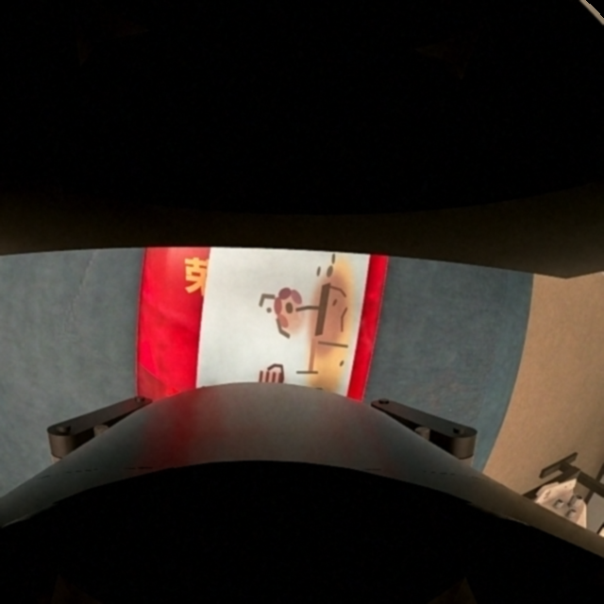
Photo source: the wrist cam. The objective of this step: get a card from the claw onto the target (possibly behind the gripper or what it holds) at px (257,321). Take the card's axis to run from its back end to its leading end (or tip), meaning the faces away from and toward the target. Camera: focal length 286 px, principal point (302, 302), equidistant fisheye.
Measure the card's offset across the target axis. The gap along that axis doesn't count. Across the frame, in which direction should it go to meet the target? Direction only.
left
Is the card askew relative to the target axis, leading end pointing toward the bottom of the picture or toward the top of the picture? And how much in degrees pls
1° down
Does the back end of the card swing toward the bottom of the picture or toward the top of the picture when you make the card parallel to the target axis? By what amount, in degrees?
1° down
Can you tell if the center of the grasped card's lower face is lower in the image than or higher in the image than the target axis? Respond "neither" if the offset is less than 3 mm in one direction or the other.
higher
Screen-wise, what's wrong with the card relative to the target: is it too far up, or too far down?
It's too far up on the screen.
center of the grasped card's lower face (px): (283, 315)
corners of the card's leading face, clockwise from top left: (217, 212), (371, 237), (344, 406), (196, 391)
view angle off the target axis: 8°
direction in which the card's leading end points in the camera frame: [-0.14, -0.07, 0.99]
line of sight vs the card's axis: 8°
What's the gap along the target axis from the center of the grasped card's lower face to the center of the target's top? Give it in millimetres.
Can't tell exactly from nearly end-on: roughly 2 to 21 mm. A look from the side would settle it.
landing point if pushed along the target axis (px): (281, 313)
